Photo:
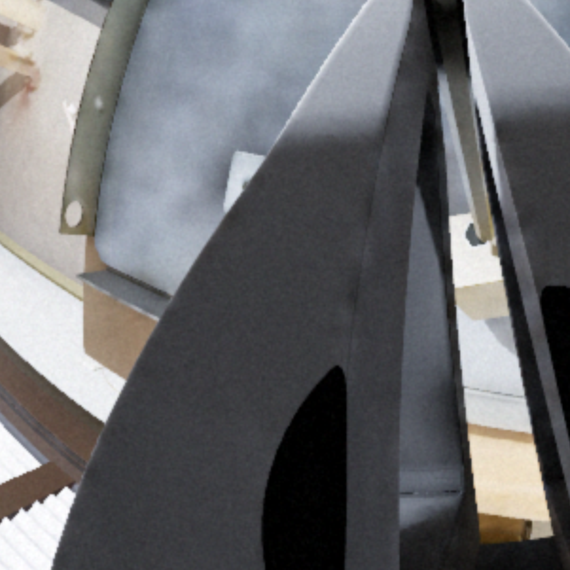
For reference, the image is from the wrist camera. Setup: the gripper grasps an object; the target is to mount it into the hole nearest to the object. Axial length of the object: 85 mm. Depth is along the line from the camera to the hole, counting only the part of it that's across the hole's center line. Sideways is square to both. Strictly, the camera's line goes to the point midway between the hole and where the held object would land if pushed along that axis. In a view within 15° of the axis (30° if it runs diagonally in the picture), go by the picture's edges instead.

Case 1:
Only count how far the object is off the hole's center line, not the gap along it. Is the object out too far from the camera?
No

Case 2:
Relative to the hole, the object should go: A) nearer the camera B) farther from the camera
B

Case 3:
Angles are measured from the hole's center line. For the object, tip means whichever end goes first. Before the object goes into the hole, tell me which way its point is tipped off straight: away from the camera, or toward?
Away

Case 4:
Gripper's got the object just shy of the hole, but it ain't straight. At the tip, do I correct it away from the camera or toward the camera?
Toward

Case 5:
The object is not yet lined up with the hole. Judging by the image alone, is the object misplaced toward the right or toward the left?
Toward the right

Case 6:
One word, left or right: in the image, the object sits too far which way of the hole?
right

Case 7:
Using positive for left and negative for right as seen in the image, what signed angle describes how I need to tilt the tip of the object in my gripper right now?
-4°
